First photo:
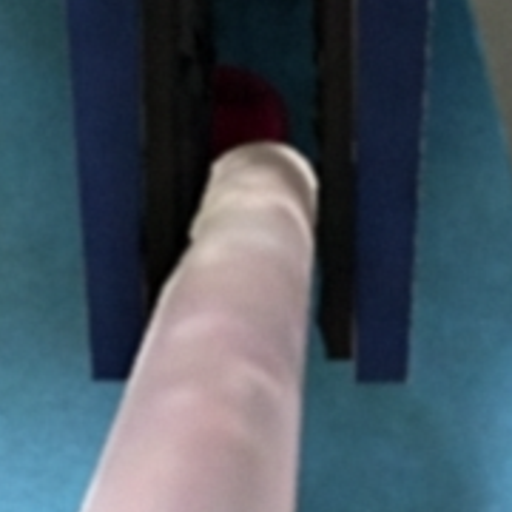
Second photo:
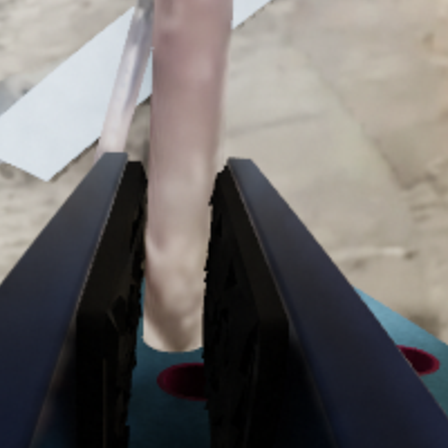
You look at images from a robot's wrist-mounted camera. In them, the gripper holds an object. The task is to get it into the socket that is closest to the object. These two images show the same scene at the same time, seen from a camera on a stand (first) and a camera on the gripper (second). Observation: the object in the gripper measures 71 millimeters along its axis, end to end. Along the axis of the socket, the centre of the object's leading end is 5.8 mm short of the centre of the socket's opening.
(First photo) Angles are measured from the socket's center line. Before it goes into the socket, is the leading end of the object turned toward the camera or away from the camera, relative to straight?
away

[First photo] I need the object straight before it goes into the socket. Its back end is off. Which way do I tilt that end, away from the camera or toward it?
Away from the camera.

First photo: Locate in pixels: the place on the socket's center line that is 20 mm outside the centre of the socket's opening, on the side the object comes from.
(189, 231)

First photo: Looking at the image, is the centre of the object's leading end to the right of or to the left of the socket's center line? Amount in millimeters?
4.9 mm right

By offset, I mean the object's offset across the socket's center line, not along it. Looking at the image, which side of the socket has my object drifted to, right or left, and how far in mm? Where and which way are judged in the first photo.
Right, 4.9 mm

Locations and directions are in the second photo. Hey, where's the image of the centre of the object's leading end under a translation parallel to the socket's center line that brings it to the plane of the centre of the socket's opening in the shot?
(173, 369)

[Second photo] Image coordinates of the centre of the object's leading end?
(176, 336)

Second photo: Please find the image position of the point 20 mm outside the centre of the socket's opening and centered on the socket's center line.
(212, 256)

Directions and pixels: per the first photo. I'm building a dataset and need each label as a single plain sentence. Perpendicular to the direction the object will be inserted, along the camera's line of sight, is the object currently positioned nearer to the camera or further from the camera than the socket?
It is positioned further from the camera.

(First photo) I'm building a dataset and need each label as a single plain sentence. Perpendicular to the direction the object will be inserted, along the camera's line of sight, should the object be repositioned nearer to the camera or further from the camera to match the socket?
It should be repositioned nearer to the camera.

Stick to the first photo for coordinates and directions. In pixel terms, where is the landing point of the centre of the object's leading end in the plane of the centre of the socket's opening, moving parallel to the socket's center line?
(263, 168)

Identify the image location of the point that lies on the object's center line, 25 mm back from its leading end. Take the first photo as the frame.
(235, 299)

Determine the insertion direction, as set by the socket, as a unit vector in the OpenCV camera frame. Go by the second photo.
[-0.05, 0.97, 0.25]

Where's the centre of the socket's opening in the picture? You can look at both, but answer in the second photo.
(201, 381)

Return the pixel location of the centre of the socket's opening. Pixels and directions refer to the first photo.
(216, 131)

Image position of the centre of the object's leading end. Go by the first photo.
(258, 195)

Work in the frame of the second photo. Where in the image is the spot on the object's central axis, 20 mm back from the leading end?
(183, 215)
